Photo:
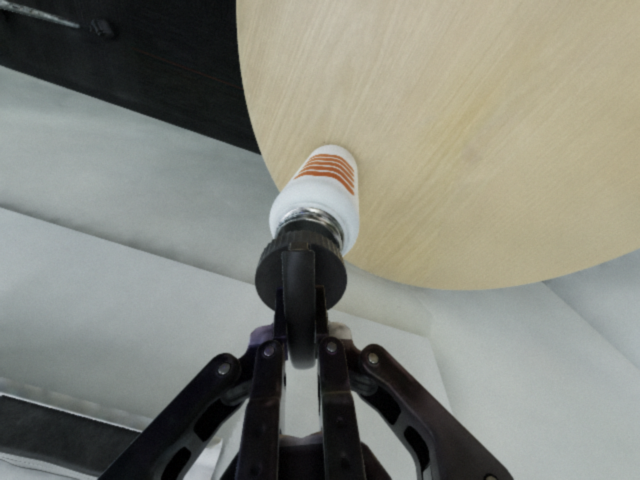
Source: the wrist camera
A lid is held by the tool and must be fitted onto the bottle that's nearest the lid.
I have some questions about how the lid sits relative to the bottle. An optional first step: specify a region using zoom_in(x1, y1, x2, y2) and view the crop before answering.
zoom_in(190, 180, 410, 400)
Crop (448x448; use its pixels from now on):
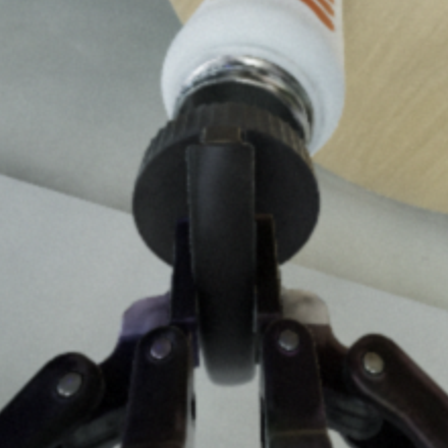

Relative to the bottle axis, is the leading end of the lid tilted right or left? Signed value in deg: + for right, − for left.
-9

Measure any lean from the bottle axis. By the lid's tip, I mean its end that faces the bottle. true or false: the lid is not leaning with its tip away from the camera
false

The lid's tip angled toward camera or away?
away

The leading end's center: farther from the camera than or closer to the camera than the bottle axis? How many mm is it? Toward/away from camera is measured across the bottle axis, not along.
Farther, 8.8 mm

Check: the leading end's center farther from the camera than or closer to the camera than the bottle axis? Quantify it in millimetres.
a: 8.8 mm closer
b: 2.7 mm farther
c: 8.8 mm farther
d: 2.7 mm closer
c
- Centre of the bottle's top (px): (237, 139)
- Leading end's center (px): (228, 179)
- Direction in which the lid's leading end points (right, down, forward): [-0.07, -0.44, 0.90]
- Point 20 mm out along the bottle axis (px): (227, 168)
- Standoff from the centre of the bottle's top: 16.2 mm
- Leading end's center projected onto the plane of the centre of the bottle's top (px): (235, 155)
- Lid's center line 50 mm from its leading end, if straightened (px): (195, 285)
